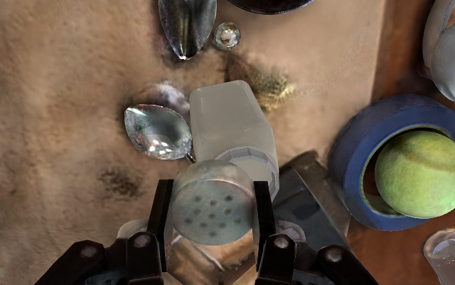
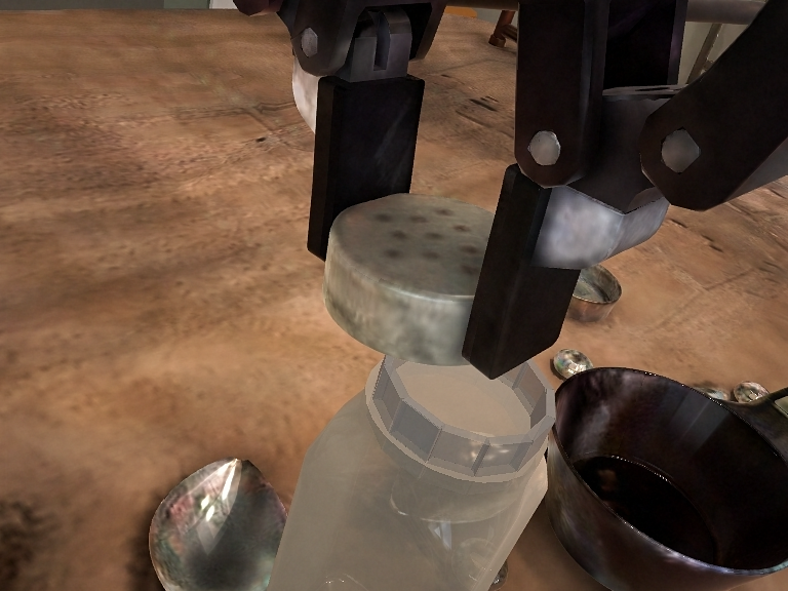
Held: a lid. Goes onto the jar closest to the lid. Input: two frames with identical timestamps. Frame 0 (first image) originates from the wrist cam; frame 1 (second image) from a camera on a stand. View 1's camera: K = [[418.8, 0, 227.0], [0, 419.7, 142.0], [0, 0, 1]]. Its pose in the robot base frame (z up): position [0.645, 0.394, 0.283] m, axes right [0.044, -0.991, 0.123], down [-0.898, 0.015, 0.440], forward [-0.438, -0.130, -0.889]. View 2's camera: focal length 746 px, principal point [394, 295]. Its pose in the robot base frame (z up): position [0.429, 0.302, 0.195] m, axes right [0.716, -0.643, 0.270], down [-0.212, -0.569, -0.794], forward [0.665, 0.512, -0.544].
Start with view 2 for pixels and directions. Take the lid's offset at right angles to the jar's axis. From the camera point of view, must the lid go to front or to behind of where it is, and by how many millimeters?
To front, 8.9 mm

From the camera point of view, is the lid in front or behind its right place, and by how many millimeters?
Behind, 8.9 mm

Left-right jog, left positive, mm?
-14.3 mm

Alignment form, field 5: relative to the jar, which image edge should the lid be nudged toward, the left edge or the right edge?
Right edge
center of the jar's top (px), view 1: [245, 186]
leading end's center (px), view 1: [213, 193]
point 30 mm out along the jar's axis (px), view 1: [256, 223]
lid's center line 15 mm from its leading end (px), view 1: [212, 213]
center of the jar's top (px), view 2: [471, 377]
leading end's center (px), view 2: [422, 306]
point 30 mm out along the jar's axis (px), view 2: [528, 249]
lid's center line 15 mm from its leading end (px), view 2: [436, 241]
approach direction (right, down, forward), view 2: [-0.27, 0.79, 0.54]
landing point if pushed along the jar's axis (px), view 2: [415, 326]
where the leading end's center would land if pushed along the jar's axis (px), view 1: [212, 187]

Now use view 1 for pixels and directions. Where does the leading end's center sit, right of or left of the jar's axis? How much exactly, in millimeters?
left, 16.3 mm

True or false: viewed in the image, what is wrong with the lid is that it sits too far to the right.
False
